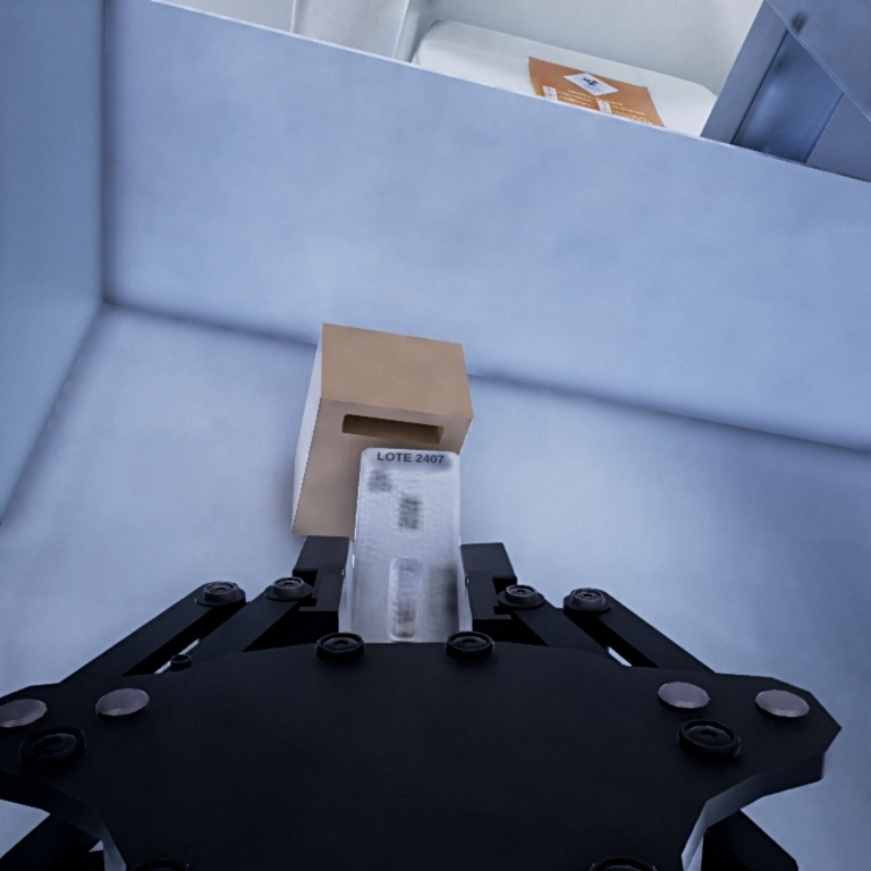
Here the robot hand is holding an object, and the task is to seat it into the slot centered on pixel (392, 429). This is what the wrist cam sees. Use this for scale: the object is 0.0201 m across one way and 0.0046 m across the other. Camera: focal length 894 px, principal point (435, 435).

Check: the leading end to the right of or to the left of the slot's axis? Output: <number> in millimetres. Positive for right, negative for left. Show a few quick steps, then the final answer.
Leading end at (410, 455), slot at (392, 429)
Gap along the axis ≈ 1.8 mm
Pushed straight in, it lands at (410, 449)
Its miss has a component of 15.7 px right
Scale that way ≈ 4.86 px/mm
Offset = 15.7 / 4.86 = 3.2 mm
Final answer: 3.2
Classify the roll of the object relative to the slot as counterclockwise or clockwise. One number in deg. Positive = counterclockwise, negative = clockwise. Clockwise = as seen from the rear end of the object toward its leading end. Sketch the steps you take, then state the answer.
Across its leading end, its midline runs from (362, 452) to (458, 457)
Matched to the slot, that would run from (363, 447) to (457, 462)
So it's rolled about 10° counterclockwise
Final answer: 10
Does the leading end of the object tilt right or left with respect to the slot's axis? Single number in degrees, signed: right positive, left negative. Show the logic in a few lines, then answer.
Leading end at (410, 455)
30 mm back along its center line: (405, 584)
If it were straight, that would be at (420, 570)
The difference has a component of 16.0 px left
At about 5.43 px/mm, that's 16.0 / 5.43 = 2.9 mm
Its rear end leans asin(2.9 / 30) = 6° that way, so its leading end points right
Final answer: 6
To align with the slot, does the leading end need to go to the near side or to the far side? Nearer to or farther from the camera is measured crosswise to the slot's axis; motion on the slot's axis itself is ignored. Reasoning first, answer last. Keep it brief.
Leading end at (410, 455), slot at (392, 429)
Gap along the axis ≈ 1.8 mm
Pushed straight in, it lands at (410, 449)
Its miss has a component of 20.7 px to the far side
Scale that way ≈ 3.51 px/mm
Offset = 20.7 / 3.51 = 5.9 mm
Final answer: near side
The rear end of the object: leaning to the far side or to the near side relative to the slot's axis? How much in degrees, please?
8 degrees to the far side
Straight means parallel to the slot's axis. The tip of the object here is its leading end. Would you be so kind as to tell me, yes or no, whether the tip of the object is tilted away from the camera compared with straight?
No
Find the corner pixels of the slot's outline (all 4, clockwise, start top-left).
(344, 413), (445, 426), (438, 445), (340, 432)
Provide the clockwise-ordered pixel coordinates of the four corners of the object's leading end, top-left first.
(362, 445), (459, 451), (457, 464), (362, 459)
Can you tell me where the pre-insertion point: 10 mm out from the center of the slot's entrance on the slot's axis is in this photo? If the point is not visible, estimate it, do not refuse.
(395, 464)
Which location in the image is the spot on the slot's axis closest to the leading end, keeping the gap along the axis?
(393, 435)
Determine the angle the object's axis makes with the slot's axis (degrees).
10
